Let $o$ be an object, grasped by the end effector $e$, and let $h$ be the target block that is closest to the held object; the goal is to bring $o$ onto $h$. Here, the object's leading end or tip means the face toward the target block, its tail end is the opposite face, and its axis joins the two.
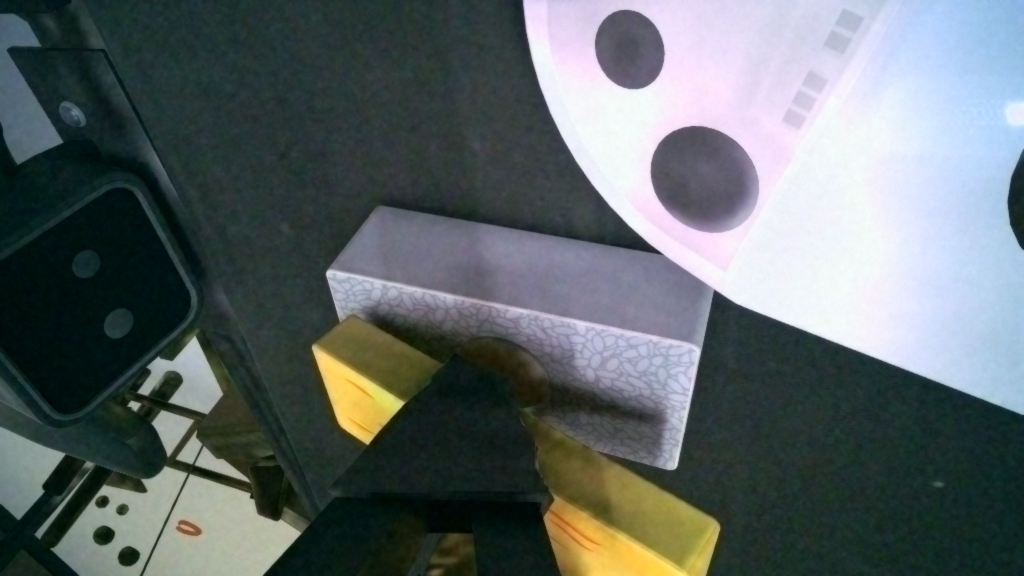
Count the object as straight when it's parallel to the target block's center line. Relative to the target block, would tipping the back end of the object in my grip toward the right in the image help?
Yes
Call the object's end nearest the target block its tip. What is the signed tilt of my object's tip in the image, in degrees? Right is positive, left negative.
16°
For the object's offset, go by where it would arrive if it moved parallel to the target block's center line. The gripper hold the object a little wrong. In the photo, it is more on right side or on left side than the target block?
Right side
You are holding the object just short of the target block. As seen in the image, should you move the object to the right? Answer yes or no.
No
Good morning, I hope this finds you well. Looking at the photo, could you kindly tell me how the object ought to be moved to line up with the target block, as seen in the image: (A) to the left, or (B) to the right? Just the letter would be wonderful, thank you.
A
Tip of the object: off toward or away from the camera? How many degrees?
Toward, 5°
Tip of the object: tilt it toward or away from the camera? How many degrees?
Away, 5°
